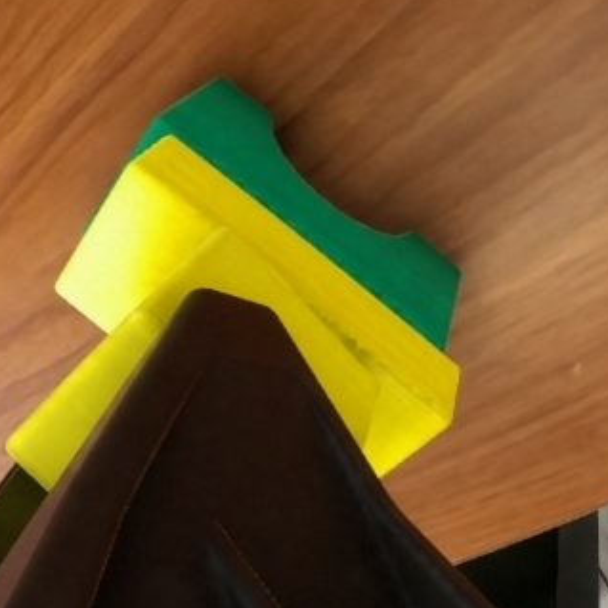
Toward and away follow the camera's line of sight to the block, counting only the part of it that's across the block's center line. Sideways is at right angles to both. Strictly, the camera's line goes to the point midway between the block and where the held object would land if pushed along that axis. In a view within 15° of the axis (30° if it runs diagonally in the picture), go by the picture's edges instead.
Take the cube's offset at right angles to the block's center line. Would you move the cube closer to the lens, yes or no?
No
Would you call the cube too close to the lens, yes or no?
Yes
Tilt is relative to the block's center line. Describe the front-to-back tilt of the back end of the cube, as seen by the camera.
Leaning toward the camera
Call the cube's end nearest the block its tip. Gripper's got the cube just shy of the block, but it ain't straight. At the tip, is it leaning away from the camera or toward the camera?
Away
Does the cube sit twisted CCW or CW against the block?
It sits twisted 7° CW.
